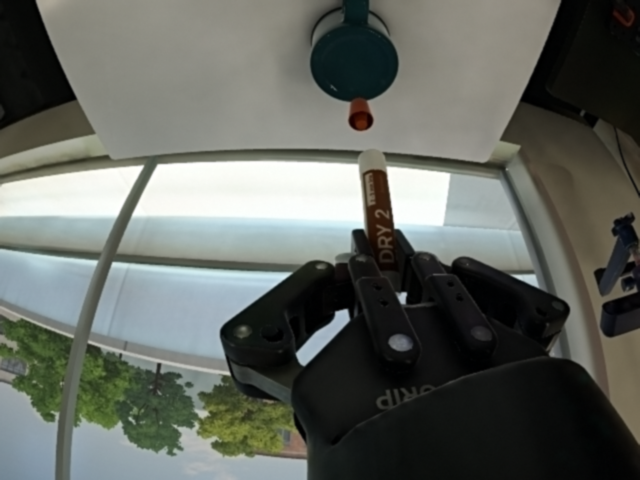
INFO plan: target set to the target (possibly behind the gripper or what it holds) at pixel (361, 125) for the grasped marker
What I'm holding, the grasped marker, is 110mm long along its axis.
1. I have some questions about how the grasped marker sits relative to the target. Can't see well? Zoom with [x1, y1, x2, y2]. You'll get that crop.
[320, 100, 430, 210]
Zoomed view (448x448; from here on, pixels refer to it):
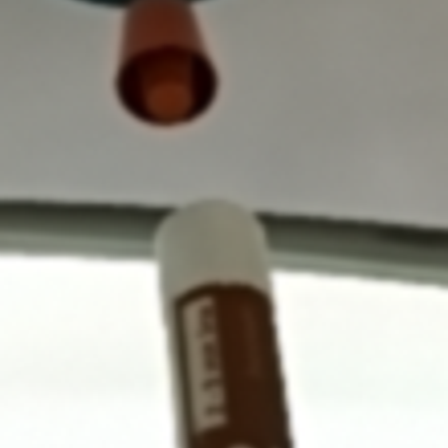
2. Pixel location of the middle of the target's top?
[169, 102]
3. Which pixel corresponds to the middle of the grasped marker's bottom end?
[208, 234]
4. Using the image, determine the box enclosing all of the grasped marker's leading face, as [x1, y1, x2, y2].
[154, 197, 263, 269]
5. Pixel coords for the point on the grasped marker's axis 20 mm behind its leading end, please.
[222, 334]
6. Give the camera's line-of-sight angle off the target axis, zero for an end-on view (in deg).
35
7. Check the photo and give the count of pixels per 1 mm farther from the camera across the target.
4.5
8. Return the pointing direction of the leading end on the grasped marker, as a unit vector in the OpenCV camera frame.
[0.00, -0.91, 0.42]
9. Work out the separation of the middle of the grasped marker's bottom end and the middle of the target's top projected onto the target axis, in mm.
33
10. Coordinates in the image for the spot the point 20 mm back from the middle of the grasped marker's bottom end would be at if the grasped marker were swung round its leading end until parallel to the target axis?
[219, 322]
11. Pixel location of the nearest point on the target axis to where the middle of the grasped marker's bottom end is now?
[182, 220]
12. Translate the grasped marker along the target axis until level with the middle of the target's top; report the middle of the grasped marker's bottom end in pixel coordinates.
[192, 115]
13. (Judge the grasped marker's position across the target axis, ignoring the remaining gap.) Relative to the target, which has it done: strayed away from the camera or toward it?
away
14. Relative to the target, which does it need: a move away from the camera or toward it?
toward
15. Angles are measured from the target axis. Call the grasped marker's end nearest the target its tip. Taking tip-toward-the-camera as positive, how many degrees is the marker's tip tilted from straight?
8 degrees
